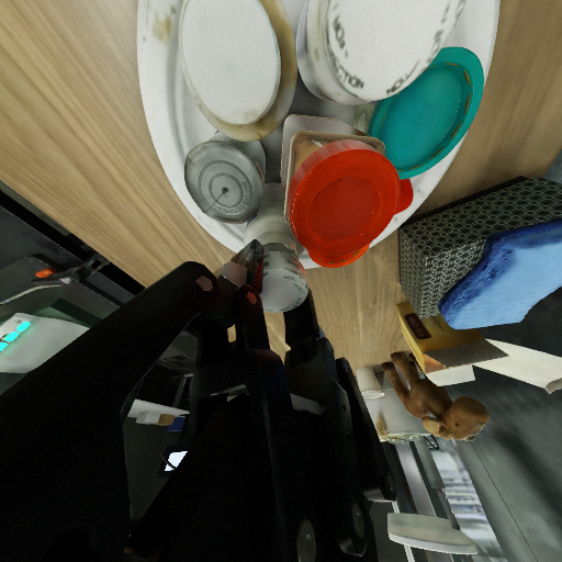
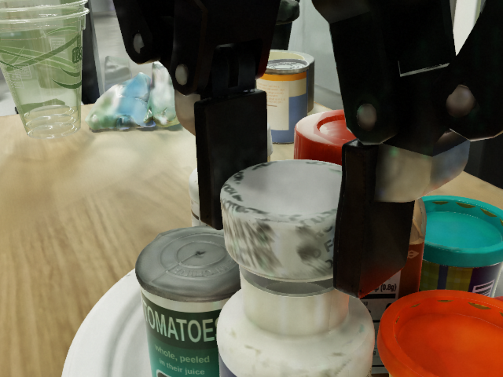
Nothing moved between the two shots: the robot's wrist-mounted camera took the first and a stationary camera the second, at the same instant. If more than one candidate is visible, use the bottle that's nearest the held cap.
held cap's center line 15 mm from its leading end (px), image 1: (274, 291)
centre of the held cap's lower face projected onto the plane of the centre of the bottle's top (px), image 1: (275, 265)
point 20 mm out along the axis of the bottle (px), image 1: (275, 284)
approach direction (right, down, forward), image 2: [0.03, 0.91, 0.41]
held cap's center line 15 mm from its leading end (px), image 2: (296, 193)

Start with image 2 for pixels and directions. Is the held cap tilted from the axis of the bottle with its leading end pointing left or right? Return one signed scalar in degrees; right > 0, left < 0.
1
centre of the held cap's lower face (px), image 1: (275, 273)
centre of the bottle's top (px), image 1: (275, 262)
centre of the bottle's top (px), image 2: (295, 263)
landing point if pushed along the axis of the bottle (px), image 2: (296, 269)
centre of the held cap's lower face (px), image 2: (296, 243)

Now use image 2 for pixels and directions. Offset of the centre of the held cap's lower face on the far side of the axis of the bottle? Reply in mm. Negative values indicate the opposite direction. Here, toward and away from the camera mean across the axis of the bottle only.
-2.8

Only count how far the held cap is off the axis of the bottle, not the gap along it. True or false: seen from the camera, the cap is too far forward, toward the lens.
True
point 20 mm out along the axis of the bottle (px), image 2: (295, 198)

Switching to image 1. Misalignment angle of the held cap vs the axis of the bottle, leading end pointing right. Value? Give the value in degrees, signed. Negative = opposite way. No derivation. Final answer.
1
